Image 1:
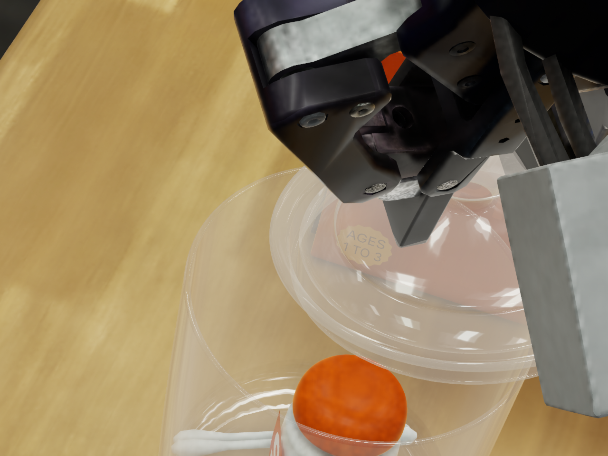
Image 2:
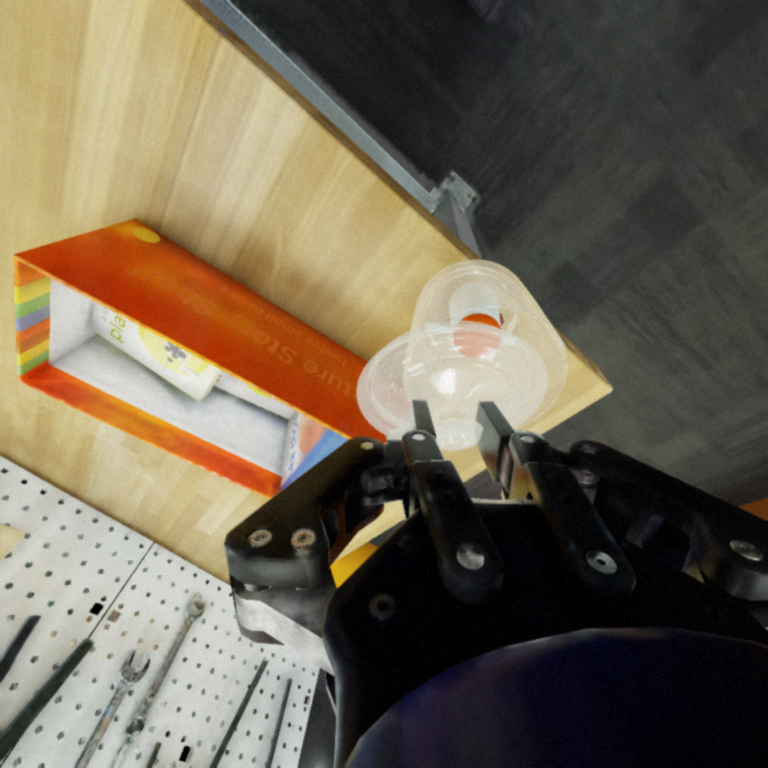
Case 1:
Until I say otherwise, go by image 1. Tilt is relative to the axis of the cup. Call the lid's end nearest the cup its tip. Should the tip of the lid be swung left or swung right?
It should be swung left.
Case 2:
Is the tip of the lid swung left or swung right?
It's swung right.
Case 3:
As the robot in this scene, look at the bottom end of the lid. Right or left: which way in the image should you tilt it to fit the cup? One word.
left
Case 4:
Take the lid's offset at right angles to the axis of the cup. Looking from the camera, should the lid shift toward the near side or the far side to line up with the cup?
Near side
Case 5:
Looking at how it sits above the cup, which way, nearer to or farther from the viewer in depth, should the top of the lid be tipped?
Toward the viewer
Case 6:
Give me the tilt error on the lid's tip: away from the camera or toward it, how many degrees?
Toward the camera, 7°
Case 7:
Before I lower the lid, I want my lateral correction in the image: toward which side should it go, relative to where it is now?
The left.
